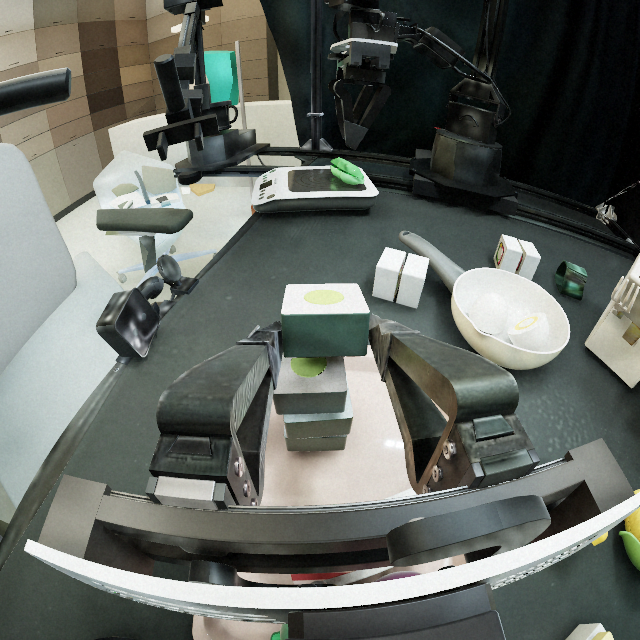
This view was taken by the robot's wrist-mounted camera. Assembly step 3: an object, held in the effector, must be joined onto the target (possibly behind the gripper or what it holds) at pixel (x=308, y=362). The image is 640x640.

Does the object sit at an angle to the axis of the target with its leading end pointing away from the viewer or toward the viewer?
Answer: Toward
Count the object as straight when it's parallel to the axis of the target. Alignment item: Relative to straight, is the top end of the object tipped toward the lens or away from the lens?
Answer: The top end is tipped 18.2° away from the lens.
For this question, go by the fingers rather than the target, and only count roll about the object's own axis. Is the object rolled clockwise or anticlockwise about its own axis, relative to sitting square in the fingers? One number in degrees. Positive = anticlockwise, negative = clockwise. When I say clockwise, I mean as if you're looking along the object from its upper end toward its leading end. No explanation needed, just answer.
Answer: -0.9
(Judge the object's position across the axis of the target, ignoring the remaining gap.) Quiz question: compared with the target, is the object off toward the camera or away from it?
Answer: Away from it
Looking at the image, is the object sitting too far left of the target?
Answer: No
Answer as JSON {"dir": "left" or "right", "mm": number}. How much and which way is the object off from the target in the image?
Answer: {"dir": "right", "mm": 7.7}
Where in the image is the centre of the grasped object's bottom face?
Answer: (323, 337)
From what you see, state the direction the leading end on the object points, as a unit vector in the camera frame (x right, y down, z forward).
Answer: [0.00, 0.90, 0.43]
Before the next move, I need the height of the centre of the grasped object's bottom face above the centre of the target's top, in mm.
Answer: 14.6
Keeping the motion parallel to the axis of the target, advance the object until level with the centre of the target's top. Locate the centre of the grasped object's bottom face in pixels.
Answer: (323, 357)
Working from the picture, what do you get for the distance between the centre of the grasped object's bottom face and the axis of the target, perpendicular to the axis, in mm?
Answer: 8.4
